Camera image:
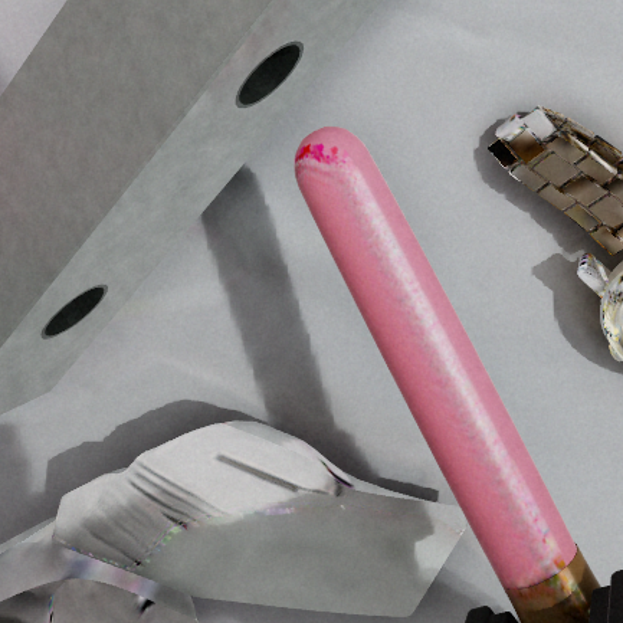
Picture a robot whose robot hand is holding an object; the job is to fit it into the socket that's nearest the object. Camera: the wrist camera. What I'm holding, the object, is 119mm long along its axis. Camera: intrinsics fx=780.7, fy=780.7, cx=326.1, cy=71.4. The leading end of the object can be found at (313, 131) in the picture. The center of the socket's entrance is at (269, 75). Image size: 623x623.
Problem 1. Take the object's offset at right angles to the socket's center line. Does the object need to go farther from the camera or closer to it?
Farther from the camera, by 1.7 mm.
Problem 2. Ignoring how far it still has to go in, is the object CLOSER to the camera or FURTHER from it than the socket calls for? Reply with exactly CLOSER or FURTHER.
CLOSER
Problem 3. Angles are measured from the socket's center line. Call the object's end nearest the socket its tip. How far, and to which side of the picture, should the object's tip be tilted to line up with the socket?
14.0° to the left
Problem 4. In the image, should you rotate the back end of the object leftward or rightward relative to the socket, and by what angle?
Rightward, 14.0°
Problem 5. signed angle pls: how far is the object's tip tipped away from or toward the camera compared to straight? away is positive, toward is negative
-5.6°
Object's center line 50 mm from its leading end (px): (470, 425)
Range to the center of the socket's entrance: 13.4 cm
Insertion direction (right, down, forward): [-0.65, -0.69, 0.32]
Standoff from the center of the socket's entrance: 13.1 mm
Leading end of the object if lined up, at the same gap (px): (319, 129)
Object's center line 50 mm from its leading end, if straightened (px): (540, 381)
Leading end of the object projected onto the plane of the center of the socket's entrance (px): (263, 76)
